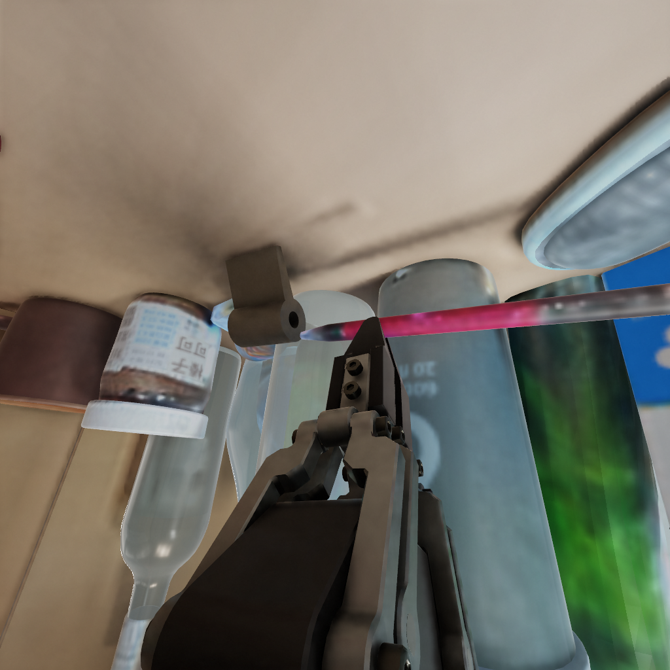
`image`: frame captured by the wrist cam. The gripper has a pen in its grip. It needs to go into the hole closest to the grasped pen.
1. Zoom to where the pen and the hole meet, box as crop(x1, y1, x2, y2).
crop(260, 290, 360, 390)
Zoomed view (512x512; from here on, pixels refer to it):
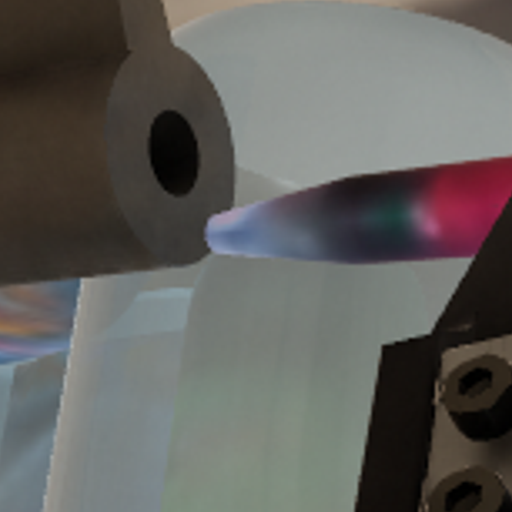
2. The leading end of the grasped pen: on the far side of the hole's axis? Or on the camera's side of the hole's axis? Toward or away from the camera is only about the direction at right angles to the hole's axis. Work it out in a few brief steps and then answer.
Leading end at (217, 234), hole at (174, 153)
Gap along the axis ≈ 6.3 mm
Pushed straight in, it lands at (171, 239)
Its miss has a component of 14.9 px towards the camera
Scale that way ≈ 4.98 px/mm
Offset = 14.9 / 4.98 = 3.0 mm
Answer: Camera's side
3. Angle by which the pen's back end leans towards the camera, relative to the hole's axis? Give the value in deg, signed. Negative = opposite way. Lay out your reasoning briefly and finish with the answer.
Leading end at (217, 234)
30 mm back along its center line: (451, 210)
If it were straight, that would be at (462, 205)
The difference has a component of 10.6 px towards the camera
At about 3.97 px/mm, that's 10.6 / 3.97 = 2.7 mm
Its back end leans asin(2.7 / 30) = 5° that way, so its leading end points away from the camera
Answer: 5
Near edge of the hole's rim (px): (149, 155)
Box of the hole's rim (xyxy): [148, 109, 199, 196]
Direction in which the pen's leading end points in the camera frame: [-0.85, 0.08, 0.53]
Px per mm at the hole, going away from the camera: 4.9
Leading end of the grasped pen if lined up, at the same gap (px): (220, 146)
